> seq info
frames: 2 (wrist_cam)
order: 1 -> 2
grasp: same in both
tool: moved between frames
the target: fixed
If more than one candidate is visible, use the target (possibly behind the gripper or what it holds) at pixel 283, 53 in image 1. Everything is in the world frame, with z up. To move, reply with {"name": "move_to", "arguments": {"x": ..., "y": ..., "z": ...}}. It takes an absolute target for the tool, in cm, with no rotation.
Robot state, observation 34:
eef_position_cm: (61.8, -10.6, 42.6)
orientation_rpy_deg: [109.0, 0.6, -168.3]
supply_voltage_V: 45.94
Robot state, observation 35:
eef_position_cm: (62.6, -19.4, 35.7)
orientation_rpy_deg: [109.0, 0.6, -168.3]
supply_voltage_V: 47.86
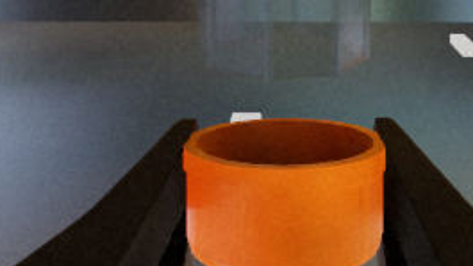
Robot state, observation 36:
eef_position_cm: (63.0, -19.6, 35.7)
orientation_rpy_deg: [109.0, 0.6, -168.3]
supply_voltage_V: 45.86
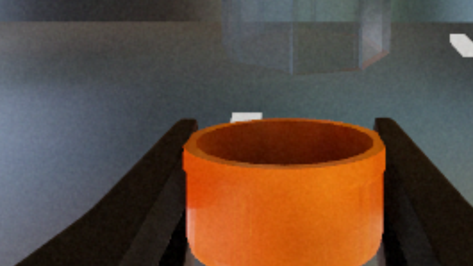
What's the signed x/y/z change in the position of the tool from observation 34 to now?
(1.2, -9.0, -6.9)

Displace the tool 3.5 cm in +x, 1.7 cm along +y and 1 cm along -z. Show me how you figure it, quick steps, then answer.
Now at (63.0, -19.6, 35.7)
Move by (3.5, 1.7, -1.0)
x: 63.0 + 3.5 = 66.5
y: -19.6 + 1.7 = -17.9
z: 35.7 - 1.0 = 34.7
So: {"name": "move_to", "arguments": {"x": 66.5, "y": -17.9, "z": 34.7}}
